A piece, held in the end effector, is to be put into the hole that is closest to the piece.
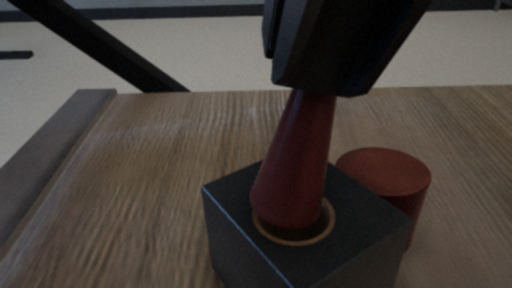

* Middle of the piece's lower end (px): (284, 202)
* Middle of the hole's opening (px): (293, 213)
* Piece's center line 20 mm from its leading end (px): (297, 155)
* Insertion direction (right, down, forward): [0.02, 0.83, 0.55]
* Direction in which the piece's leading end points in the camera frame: [-0.16, 0.83, 0.53]
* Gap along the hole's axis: 5 mm
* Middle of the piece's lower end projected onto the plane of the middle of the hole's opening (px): (284, 213)
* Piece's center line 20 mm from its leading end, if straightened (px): (286, 155)
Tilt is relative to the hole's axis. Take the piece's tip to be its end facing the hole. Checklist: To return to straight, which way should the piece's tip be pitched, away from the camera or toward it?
The tip should be pitched 2.4° away from the camera.
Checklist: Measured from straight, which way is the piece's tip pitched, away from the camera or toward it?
The tip is pitched 2.4° toward the camera.
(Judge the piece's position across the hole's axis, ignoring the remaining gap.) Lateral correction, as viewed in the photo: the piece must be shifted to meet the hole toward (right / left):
Right
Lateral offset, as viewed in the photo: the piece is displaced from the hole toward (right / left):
Left
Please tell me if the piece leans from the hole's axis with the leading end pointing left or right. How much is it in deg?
10.5 deg left
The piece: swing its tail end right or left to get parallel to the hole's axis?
Left
